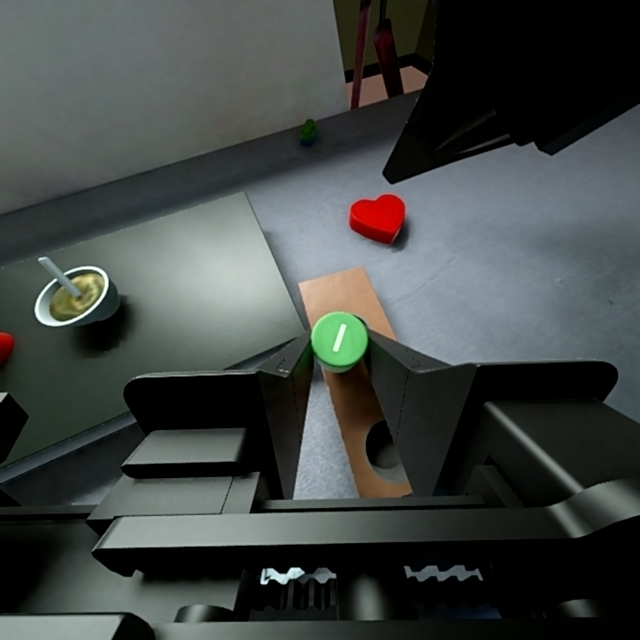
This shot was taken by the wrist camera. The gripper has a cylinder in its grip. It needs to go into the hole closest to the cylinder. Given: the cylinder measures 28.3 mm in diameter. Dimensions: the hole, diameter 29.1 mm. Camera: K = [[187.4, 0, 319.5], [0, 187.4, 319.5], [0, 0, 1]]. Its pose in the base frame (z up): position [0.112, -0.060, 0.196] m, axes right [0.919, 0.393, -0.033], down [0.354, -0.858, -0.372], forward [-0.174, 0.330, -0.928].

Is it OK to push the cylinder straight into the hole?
Not yet. Shift the cylinder 4.8 mm to the right and 15.9 mm further from the camera. Then push it straight in.

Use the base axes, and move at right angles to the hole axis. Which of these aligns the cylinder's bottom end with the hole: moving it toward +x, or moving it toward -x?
+x

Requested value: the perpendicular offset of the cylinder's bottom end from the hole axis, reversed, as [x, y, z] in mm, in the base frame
[3.6, 16.2, 0.0]

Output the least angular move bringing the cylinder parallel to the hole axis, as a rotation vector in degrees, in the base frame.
[-1, 0, 0]

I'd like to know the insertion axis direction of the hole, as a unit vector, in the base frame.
[0.00, 0.00, -1.00]
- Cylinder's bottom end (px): (336, 349)
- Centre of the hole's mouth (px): (349, 333)
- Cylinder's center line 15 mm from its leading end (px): (338, 344)
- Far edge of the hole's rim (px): (354, 315)
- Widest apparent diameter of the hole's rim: 42 px
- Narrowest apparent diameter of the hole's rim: 39 px
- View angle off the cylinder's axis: 12°
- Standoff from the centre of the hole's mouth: 9.0 mm
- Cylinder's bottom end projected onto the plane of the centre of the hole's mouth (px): (336, 352)
